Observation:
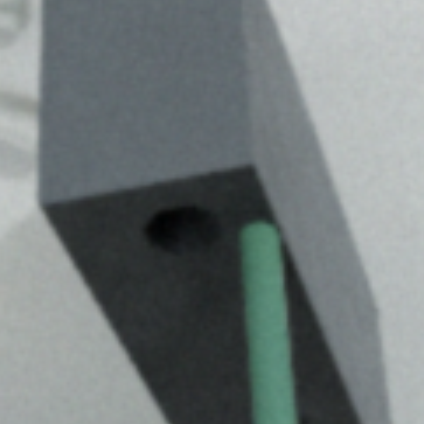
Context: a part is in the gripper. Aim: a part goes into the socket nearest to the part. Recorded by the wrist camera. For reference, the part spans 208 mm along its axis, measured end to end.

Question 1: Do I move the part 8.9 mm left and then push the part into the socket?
Yes. It's already straight, so go ahead.
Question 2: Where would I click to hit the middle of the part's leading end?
(259, 233)
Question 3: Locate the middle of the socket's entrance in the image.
(184, 231)
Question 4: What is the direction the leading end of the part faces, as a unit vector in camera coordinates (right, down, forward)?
[-0.06, -0.73, 0.68]
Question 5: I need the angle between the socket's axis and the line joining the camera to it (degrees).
56°
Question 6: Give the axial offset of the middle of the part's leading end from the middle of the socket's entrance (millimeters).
0.6 mm
